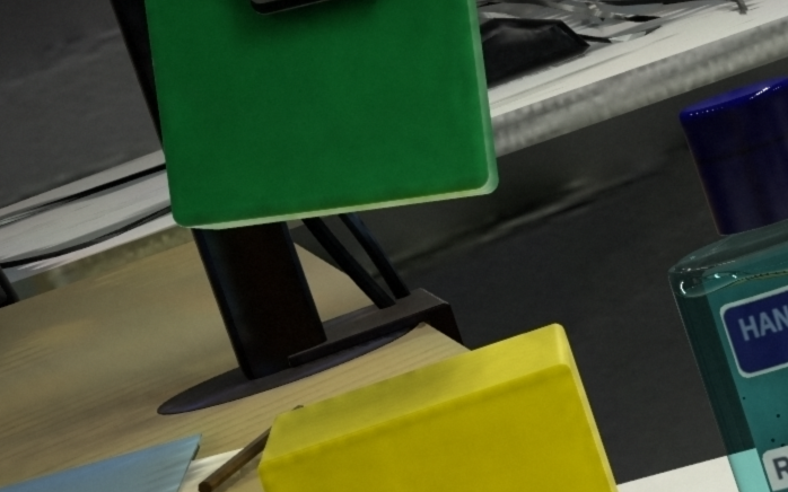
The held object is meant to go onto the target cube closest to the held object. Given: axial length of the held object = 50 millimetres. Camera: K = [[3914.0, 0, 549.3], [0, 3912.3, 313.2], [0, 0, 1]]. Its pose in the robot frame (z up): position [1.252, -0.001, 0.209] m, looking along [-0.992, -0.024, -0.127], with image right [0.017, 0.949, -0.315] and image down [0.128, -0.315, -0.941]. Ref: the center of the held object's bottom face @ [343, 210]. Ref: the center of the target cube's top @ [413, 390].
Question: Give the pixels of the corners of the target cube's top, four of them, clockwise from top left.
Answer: [270, 415], [562, 319], [569, 362], [252, 466]
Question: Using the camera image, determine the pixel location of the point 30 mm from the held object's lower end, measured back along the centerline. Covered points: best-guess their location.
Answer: [319, 23]
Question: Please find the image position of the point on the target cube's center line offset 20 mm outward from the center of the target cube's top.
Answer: [372, 269]
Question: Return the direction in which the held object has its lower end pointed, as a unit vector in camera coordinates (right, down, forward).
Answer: [0.13, 0.99, 0.01]
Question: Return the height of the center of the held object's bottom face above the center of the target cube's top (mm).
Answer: 28.6 mm
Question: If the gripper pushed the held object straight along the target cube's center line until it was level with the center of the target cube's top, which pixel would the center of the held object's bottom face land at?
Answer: [400, 379]
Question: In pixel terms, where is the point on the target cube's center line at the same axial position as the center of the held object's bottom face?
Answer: [354, 216]
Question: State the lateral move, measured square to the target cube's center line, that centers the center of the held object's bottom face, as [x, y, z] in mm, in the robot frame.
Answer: [16.8, 2.5, 0.0]
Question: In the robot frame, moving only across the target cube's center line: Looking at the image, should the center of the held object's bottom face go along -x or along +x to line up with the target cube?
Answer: +x
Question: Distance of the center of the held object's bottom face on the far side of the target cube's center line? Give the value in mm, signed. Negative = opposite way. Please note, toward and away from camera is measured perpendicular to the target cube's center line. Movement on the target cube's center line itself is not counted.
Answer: 16.9
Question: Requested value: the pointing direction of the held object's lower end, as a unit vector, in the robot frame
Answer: [0.12, -0.19, -0.97]
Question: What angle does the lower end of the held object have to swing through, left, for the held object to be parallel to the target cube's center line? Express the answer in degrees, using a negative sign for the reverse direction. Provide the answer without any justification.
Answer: -11
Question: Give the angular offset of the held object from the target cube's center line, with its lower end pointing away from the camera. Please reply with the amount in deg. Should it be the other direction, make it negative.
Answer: -6
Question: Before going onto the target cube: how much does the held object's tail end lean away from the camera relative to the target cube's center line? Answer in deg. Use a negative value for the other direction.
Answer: 6
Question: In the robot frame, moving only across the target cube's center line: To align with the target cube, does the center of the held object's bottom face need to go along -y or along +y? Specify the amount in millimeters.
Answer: +y, 2.5 mm
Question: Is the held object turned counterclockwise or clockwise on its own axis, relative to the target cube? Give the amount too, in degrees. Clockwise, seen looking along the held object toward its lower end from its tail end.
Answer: clockwise, 1 degree
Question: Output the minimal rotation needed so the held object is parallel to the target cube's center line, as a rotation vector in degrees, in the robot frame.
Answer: [11, 7, 0]
